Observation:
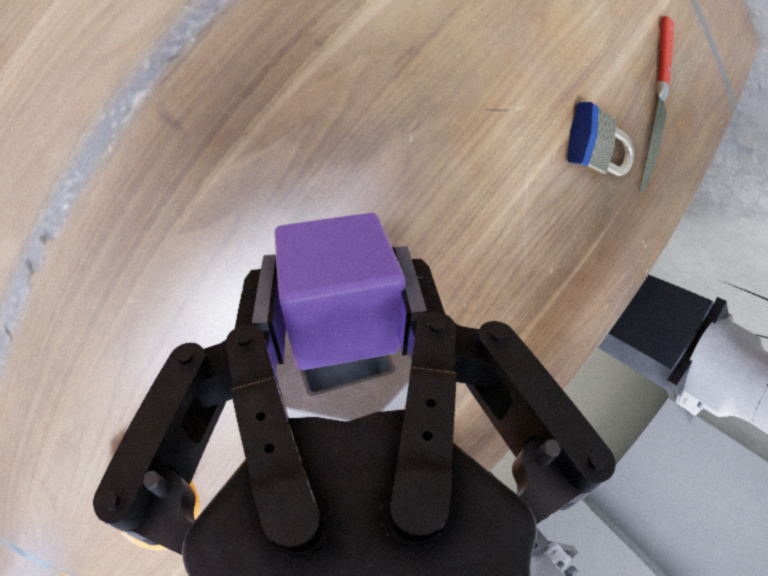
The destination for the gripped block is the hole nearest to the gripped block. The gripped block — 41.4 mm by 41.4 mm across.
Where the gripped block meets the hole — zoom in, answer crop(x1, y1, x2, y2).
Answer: crop(250, 200, 540, 490)
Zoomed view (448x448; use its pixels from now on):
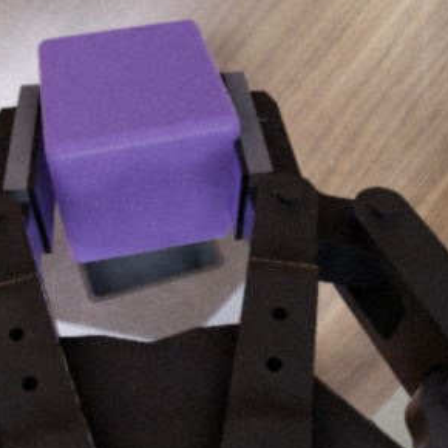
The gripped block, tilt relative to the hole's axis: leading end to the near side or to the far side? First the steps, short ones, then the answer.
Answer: If it were straight, the gripped block would be seen about 37° from end-on
It's seen about 40° from end-on
Its rear end leans 40 - 37 = 3° to the far side, so its leading end points to the near side
=> near side
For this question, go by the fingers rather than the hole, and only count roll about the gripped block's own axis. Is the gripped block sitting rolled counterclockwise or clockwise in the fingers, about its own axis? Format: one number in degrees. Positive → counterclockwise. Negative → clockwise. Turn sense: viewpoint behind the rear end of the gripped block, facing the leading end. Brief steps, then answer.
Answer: Across its leading end, its midline runs from [65, 205] to [210, 180]
Square in the fingers, that would run from [65, 198] to [212, 187]
So it's rolled about 7° counterclockwise
=> 7
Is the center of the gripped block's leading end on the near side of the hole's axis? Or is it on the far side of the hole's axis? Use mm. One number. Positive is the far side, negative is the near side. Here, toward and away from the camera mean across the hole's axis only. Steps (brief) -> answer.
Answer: Leading end at [138, 193], hole at [138, 228]
Gap along the axis ≈ 37.0 mm
Pushed straight in, it lands at [143, 262]
Its miss has a component of 34.1 px to the near side
Scale that way ≈ 2.57 px/mm
Offset = 34.1 / 2.57 = 13.3 mm
=> -13.3
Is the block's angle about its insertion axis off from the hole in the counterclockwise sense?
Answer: No.
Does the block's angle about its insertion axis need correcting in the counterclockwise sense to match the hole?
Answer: Yes.
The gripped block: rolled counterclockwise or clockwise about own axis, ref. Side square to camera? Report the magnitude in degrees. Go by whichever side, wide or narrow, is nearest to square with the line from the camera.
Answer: counterclockwise, 6 degrees
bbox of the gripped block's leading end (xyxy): [59, 131, 231, 267]
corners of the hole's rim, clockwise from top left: [64, 195], [178, 167], [220, 262], [93, 298]
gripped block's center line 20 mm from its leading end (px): [134, 141]
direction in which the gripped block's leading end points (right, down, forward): [-0.03, 0.71, 0.70]
